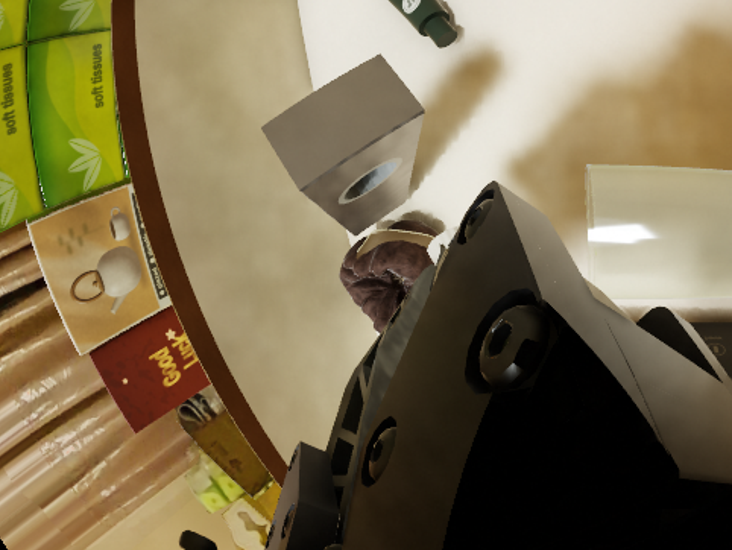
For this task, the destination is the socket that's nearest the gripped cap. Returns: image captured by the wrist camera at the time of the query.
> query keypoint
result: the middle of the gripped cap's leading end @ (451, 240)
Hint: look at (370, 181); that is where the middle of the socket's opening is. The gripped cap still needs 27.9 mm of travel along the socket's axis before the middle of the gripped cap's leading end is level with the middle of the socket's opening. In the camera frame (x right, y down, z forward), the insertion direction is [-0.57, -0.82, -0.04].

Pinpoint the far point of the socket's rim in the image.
(375, 186)
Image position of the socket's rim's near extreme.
(364, 175)
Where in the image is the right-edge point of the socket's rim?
(396, 163)
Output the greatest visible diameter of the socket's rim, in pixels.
63 px
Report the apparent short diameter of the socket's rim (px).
15 px
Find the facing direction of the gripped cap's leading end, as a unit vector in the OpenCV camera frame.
[-0.41, -0.82, 0.39]
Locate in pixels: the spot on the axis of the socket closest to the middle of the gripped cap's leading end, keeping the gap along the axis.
(424, 259)
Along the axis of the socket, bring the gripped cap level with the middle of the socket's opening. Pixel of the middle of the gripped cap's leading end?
(397, 164)
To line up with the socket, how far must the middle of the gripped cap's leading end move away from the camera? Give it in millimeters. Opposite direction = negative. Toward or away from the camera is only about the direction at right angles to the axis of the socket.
-2
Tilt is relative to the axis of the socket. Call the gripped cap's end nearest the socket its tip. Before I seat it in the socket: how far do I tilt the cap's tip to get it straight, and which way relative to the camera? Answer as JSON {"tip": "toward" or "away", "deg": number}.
{"tip": "toward", "deg": 25}
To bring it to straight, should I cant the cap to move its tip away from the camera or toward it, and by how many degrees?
Tip toward the camera, 25°
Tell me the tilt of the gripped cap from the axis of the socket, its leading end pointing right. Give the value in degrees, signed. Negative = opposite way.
7
